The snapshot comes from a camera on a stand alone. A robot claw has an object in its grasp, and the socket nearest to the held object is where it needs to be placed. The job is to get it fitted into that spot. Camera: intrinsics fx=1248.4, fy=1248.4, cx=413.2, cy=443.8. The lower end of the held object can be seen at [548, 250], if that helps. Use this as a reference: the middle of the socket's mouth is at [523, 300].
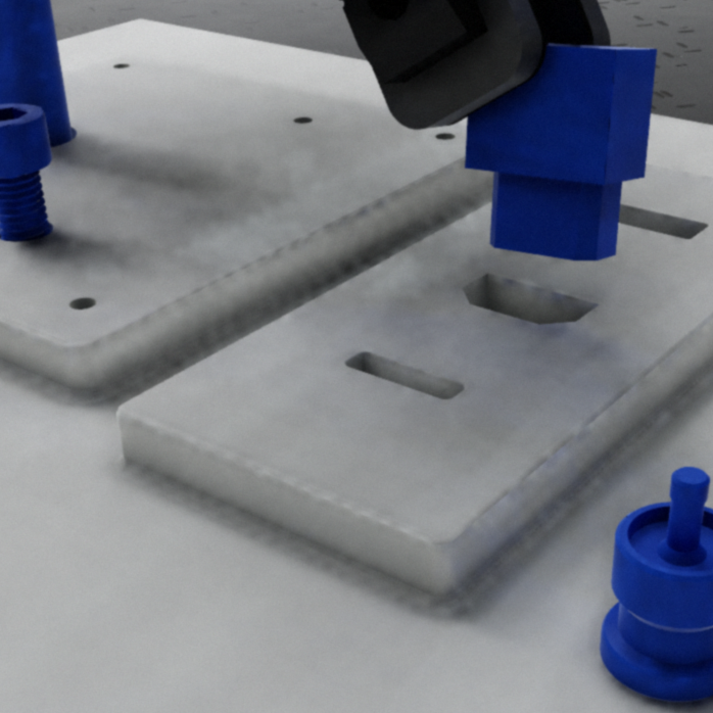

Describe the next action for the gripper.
Tilt the object's top 13° closer to the camera, pivoting on its bottom. Shift the object 3.1 mm left and 1.9 mm farther from the camera. Then slide it straight in.
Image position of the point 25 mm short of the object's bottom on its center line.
[562, 58]
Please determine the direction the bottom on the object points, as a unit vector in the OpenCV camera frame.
[-0.04, 0.94, 0.33]
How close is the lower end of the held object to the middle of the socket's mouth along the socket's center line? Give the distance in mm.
8.4 mm
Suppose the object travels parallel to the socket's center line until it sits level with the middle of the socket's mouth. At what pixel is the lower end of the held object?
[545, 306]
